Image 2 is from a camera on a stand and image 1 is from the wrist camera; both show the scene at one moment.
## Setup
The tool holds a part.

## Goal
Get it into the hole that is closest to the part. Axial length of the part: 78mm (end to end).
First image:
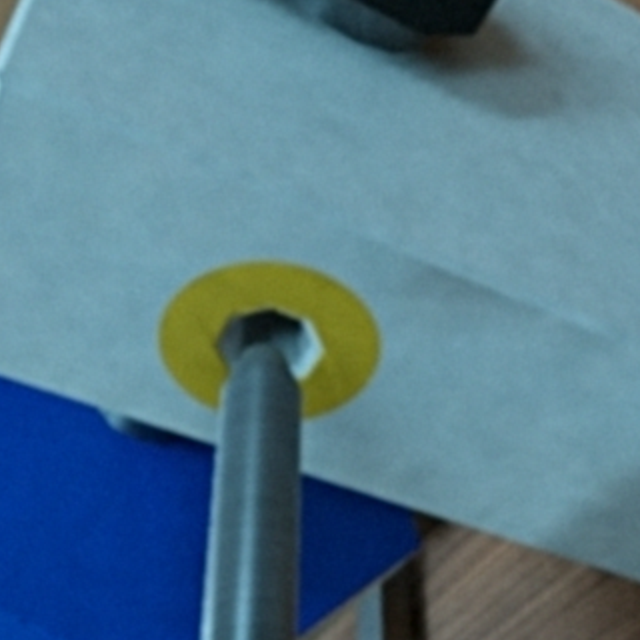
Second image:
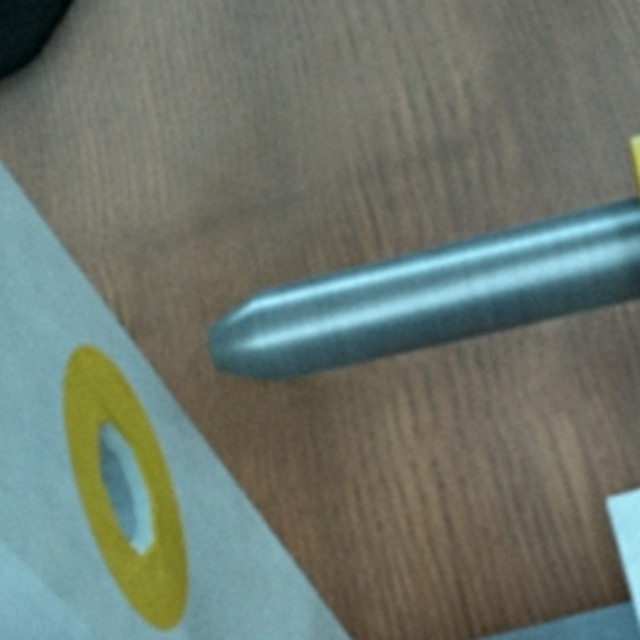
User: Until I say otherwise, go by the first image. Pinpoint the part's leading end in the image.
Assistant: [264, 355]
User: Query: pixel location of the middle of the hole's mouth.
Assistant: [268, 349]
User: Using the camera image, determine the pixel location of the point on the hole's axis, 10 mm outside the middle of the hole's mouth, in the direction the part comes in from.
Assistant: [263, 414]
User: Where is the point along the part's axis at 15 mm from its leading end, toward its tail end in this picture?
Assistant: [257, 480]
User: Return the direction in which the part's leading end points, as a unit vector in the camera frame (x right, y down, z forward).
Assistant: [0.04, -0.86, 0.51]
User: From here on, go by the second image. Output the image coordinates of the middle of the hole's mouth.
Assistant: [128, 487]
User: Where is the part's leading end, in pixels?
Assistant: [213, 350]
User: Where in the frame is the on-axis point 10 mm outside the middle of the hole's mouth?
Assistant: [235, 453]
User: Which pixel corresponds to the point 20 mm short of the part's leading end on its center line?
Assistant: [444, 294]
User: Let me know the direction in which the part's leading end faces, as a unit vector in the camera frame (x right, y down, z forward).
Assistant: [-0.92, 0.19, 0.33]
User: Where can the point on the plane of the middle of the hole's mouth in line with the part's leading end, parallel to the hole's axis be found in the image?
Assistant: [105, 387]
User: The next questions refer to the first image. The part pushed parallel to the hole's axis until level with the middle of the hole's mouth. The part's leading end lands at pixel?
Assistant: [270, 287]
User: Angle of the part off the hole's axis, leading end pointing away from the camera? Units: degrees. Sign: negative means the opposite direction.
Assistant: -5.1
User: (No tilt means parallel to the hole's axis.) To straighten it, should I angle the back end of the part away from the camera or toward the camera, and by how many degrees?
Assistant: Toward the camera, 5.1 degrees
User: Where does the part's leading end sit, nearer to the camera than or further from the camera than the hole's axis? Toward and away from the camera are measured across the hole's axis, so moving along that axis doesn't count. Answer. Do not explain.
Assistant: nearer
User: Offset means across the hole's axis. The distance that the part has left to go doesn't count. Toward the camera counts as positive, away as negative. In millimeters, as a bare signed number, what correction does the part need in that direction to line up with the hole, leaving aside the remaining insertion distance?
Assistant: -9.3
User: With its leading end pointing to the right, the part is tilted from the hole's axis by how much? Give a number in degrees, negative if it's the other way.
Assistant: -1.2
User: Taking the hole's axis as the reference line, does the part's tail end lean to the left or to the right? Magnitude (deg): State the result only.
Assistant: 1.2° right
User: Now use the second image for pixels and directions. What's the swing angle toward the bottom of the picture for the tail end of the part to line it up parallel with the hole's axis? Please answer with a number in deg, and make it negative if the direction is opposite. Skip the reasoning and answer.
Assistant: -5.2
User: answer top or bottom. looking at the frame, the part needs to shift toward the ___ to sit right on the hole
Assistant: bottom
